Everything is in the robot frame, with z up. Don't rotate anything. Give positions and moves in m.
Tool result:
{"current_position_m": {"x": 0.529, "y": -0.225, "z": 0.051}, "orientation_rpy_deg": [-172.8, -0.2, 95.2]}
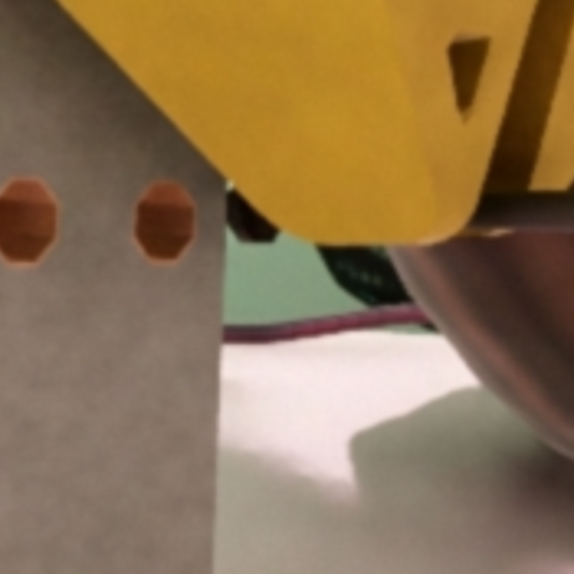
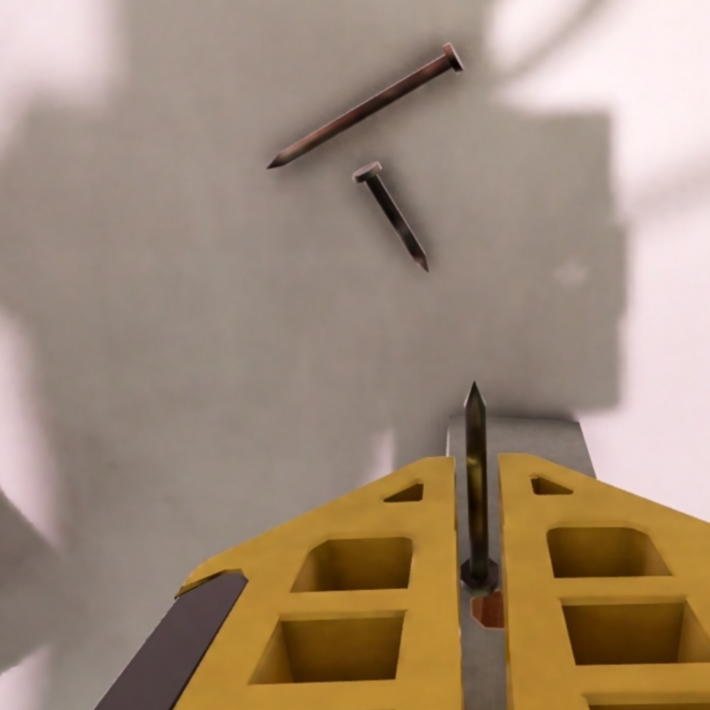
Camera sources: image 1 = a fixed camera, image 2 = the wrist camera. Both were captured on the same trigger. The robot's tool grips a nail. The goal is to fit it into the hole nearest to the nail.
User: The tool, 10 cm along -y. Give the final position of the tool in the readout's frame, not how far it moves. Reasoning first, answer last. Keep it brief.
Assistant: Now at {"x": 0.529, "y": -0.225, "z": 0.051}
Move by {"x": 0.000, "y": -0.100, "z": 0.000}
x: 0.529 + 0.000 = 0.529
y: -0.225 - 0.100 = -0.325
z: 0.051 + 0.000 = 0.051
Final answer: {"x": 0.529, "y": -0.325, "z": 0.051}
